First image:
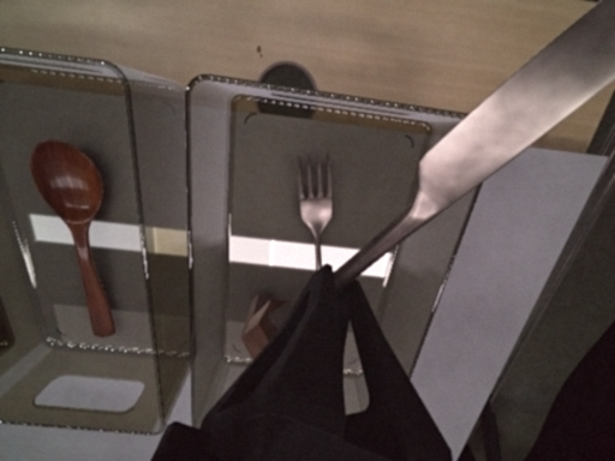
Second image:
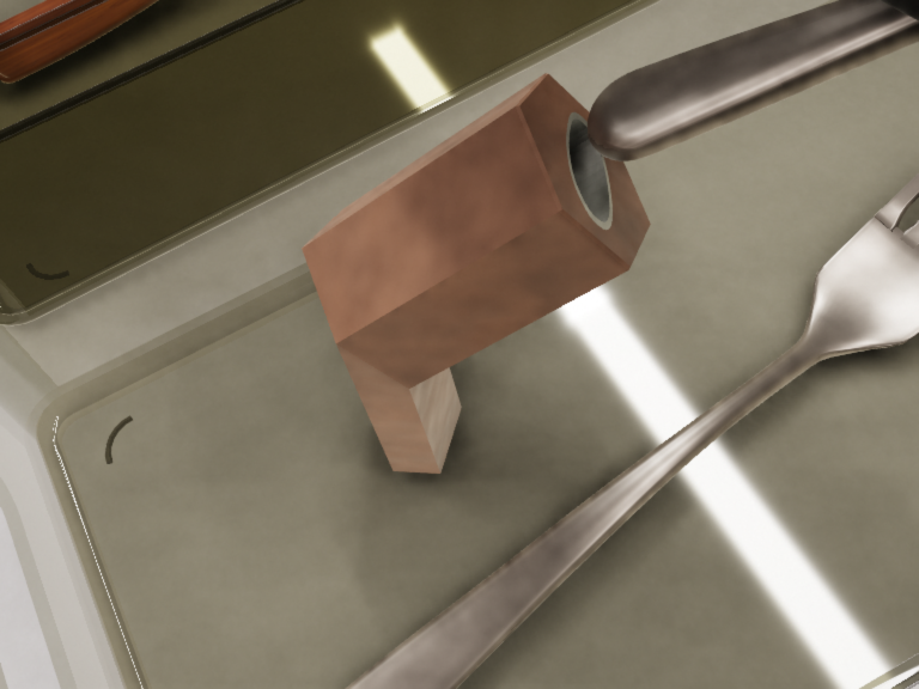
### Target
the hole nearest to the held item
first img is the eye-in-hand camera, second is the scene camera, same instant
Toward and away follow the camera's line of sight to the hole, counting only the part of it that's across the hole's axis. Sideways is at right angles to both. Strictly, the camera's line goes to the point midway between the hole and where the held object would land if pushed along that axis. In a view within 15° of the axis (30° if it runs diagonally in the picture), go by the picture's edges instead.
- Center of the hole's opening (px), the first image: [284, 323]
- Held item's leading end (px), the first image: [279, 324]
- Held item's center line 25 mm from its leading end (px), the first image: [298, 308]
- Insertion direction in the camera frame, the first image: [-0.41, 0.48, 0.78]
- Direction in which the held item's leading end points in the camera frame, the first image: [-0.50, 0.58, 0.64]
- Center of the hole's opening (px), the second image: [588, 168]
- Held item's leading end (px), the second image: [588, 133]
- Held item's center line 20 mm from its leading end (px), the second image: [705, 86]
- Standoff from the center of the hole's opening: 2.7 mm
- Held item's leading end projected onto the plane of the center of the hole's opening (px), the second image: [574, 142]
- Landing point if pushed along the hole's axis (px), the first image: [278, 325]
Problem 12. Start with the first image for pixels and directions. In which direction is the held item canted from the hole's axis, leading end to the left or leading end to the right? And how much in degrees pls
Left, 7 degrees
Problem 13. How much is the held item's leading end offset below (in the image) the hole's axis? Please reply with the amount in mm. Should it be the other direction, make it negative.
1.6
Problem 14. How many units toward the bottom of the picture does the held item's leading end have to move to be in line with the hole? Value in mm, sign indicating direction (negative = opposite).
-1.6
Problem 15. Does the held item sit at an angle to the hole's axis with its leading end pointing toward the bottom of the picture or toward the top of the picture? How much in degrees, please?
Down, 9 degrees
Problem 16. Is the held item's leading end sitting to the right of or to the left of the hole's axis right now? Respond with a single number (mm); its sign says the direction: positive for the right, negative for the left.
-4.5
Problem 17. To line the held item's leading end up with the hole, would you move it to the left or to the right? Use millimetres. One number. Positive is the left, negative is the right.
-4.5
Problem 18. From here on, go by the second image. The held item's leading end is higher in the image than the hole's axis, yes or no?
Yes
